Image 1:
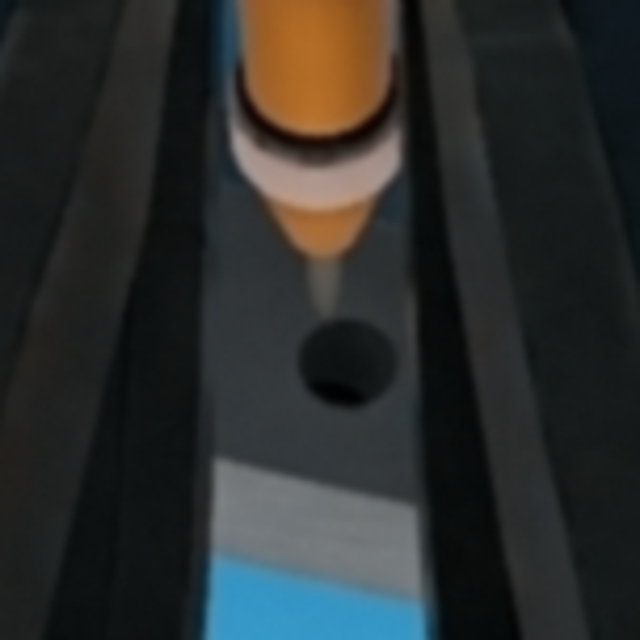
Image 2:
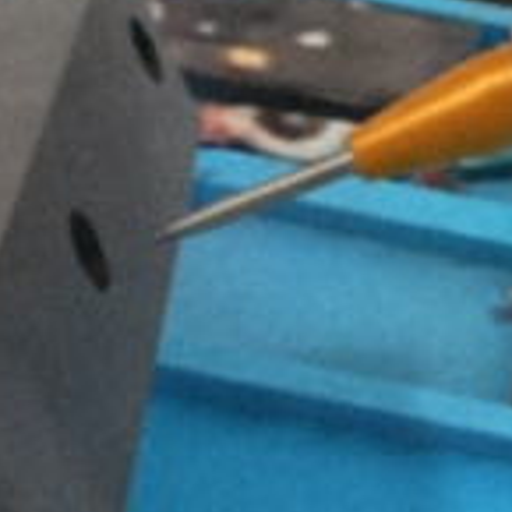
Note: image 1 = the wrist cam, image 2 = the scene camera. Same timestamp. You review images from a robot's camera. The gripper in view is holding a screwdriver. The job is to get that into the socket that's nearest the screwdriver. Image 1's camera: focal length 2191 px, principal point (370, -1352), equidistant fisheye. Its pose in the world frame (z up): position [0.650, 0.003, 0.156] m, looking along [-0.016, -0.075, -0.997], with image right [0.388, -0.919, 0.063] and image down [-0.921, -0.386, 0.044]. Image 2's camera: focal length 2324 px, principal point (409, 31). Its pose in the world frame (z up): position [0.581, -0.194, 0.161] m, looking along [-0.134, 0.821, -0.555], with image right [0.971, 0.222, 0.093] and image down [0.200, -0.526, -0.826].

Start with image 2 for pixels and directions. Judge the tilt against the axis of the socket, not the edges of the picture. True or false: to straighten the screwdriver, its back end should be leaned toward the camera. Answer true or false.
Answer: true

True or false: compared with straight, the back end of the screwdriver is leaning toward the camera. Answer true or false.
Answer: false

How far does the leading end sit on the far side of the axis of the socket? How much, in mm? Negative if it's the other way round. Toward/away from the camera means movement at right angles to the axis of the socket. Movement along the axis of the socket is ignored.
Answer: 3

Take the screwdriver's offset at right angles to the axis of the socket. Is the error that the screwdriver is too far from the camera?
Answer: Yes

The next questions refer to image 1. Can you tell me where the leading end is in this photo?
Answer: (325, 312)

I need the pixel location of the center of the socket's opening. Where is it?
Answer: (347, 362)

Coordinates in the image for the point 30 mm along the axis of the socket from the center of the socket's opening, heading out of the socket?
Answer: (386, 246)

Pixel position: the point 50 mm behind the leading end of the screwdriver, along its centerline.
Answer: (315, 23)

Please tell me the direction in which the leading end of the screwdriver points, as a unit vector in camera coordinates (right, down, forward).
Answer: [0.00, 0.89, 0.46]

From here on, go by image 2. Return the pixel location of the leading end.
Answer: (155, 239)

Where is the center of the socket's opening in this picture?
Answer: (89, 251)

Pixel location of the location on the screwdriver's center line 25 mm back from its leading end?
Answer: (432, 127)

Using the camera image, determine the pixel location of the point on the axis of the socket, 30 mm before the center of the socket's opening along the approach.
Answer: (424, 118)

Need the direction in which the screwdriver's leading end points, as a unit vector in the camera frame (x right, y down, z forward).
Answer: [-0.93, 0.38, 0.04]

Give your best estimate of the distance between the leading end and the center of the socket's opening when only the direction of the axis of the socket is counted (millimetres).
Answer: 5 mm

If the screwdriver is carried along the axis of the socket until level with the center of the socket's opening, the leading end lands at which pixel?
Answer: (105, 259)

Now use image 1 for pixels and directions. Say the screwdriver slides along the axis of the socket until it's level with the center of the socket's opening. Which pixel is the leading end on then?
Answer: (321, 328)
